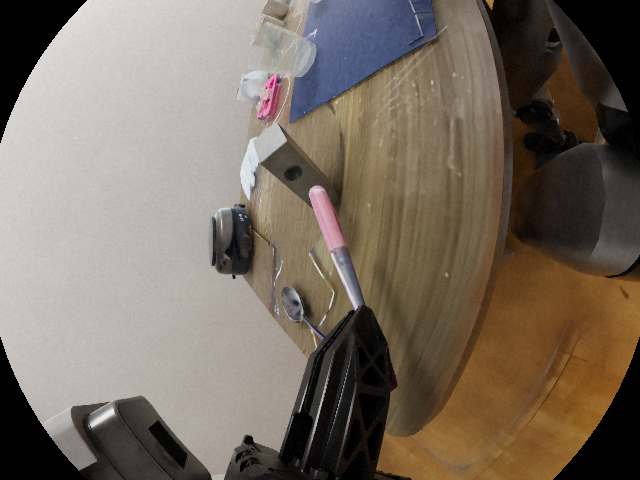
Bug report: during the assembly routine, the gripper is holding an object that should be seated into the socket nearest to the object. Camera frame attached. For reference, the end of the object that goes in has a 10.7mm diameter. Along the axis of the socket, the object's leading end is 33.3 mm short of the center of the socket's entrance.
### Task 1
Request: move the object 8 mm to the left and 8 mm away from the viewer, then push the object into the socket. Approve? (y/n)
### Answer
No. Swing the object's tail end 5.8 deg to the right and 7.6 deg toward the viewer, pivoting on its leading end. Then make that move, and slide it straight in.
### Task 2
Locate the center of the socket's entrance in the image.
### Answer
[293, 173]
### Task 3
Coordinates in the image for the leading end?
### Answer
[315, 188]
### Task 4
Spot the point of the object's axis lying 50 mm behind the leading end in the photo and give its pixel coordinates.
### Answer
[342, 261]
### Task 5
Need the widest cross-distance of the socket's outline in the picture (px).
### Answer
19 px
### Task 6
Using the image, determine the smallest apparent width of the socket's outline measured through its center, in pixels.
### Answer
15 px
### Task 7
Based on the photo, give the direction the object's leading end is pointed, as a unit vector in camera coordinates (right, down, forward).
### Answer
[-0.29, -0.85, 0.43]
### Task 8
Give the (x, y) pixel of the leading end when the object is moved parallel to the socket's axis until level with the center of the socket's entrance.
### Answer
[299, 160]
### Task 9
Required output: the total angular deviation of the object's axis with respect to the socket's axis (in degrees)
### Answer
9.5 deg
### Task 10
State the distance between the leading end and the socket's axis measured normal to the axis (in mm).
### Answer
12 mm
